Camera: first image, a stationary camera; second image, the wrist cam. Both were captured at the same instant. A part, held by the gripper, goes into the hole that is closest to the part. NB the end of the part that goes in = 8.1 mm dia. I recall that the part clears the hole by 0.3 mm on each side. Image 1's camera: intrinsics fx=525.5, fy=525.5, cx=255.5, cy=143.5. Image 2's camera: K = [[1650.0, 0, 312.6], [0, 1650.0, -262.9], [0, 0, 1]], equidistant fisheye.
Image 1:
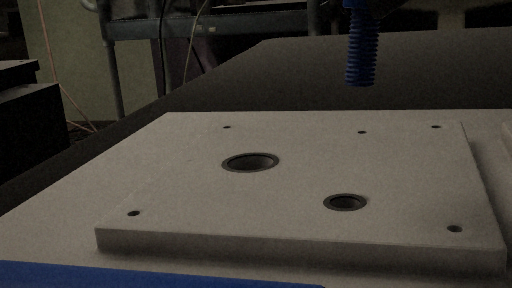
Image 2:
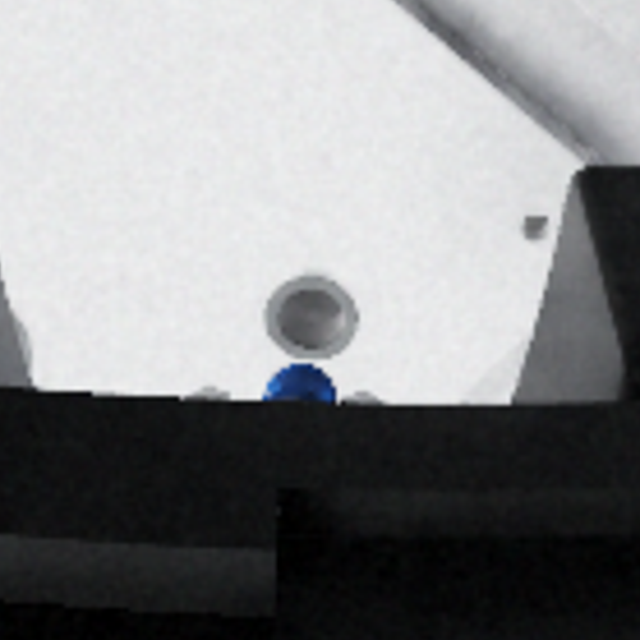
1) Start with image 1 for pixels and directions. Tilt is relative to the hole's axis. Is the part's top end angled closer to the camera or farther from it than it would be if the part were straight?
It's angled farther from the camera.
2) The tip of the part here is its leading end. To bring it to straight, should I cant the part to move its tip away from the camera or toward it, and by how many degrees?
Tip away from the camera, 4°
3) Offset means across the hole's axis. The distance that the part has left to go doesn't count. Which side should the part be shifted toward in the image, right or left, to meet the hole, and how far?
Left, 4.7 mm
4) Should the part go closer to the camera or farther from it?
Closer
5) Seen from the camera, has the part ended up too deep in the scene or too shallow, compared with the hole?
Too deep
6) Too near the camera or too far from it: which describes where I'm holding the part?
Too far from it.
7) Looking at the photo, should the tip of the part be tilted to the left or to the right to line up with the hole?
To the right.
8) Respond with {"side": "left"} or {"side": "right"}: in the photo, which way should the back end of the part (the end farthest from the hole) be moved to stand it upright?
{"side": "left"}
